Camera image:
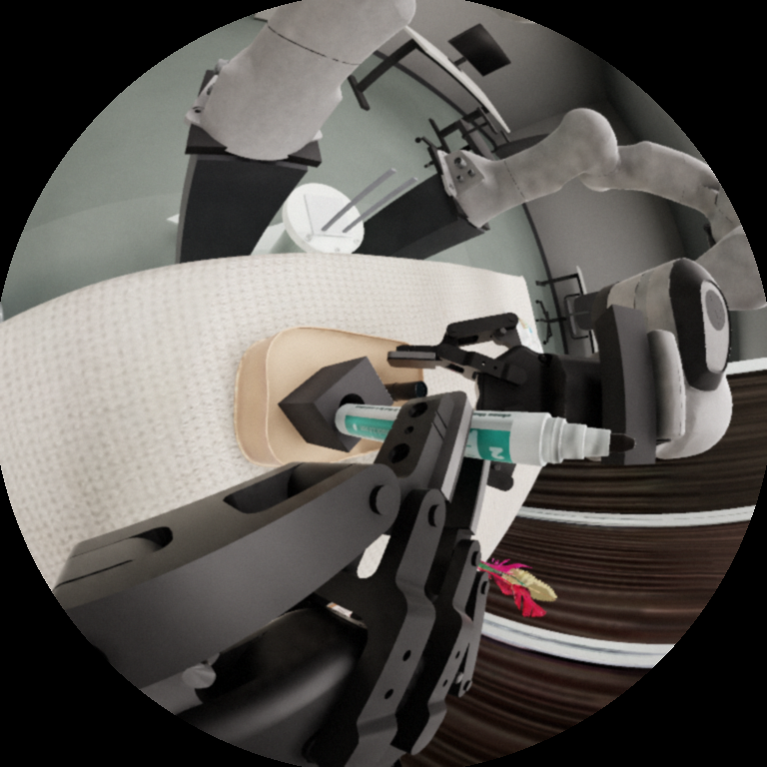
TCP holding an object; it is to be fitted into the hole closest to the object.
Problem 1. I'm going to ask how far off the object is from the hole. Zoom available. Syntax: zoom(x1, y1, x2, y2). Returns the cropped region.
zoom(310, 370, 420, 480)
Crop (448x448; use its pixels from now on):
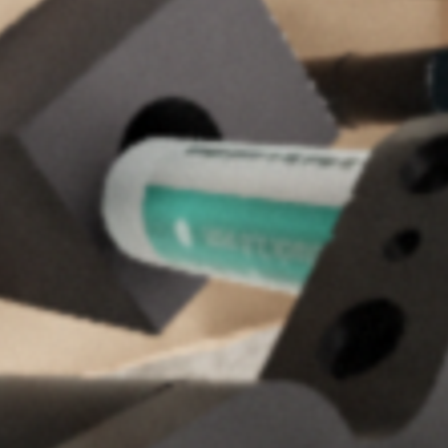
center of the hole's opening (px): [174, 163]
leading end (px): [154, 200]
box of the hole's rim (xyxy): [118, 97, 226, 229]
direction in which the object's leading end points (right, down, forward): [-0.66, 0.03, 0.75]

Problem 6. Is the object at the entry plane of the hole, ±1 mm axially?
yes
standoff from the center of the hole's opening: 0.8 mm
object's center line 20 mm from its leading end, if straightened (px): [248, 204]
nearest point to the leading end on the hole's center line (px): [177, 163]
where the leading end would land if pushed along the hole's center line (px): [151, 200]

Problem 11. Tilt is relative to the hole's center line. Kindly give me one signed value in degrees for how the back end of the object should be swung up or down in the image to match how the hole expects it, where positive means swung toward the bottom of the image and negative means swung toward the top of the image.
-3°

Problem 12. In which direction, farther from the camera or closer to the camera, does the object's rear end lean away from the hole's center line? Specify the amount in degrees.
1° closer

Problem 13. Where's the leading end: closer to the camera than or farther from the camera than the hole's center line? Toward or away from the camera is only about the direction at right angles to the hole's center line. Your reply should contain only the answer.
closer

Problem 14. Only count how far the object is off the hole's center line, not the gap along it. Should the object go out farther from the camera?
Yes

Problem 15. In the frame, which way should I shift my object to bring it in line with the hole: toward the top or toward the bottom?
top

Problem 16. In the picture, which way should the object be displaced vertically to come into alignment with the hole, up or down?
Up
